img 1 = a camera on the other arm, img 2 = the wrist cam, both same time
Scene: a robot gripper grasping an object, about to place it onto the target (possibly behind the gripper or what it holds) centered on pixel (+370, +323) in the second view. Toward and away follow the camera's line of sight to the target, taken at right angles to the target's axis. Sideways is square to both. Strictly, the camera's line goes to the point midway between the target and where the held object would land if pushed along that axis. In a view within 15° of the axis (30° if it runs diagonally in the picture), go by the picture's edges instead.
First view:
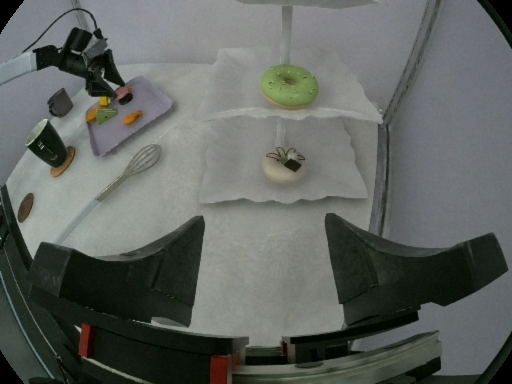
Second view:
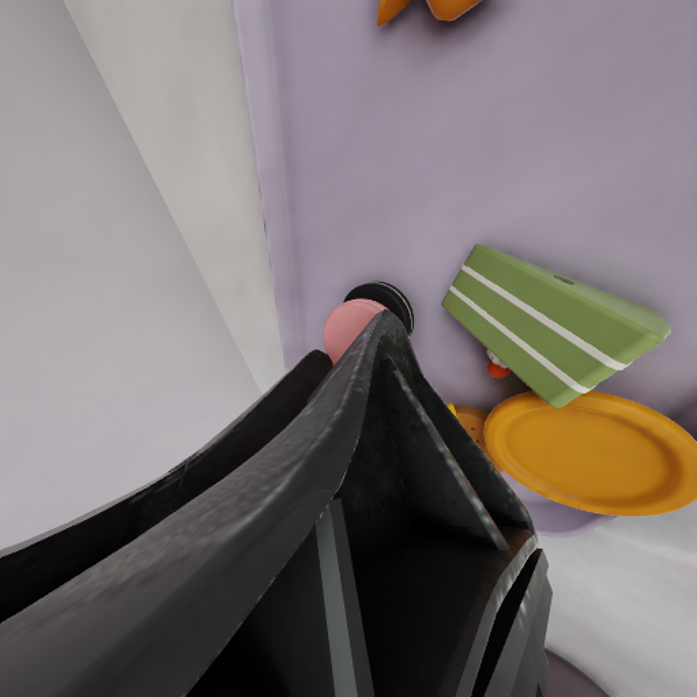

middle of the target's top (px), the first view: (125, 97)
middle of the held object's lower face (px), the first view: (121, 94)
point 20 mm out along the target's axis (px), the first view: (122, 92)
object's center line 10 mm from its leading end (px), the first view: (120, 92)
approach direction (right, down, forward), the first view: [0.04, 0.50, 0.86]
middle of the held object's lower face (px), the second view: (365, 337)
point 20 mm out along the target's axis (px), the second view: (352, 336)
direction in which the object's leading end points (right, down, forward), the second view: [0.48, -0.39, 0.78]
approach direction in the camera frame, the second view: [0.57, -0.44, 0.70]
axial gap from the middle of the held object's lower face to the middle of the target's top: 0.0142 m
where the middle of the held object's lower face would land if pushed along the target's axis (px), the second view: (377, 328)
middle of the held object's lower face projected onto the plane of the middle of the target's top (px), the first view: (123, 98)
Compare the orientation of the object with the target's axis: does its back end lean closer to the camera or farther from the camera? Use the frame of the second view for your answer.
closer
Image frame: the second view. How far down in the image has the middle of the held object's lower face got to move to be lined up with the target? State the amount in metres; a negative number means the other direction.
-0.0047
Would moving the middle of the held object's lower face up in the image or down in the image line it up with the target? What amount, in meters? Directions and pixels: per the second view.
up, 0.0047 m
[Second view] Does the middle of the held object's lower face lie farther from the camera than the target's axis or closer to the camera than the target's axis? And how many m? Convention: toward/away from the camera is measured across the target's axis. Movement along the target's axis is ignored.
closer, 0.0020 m
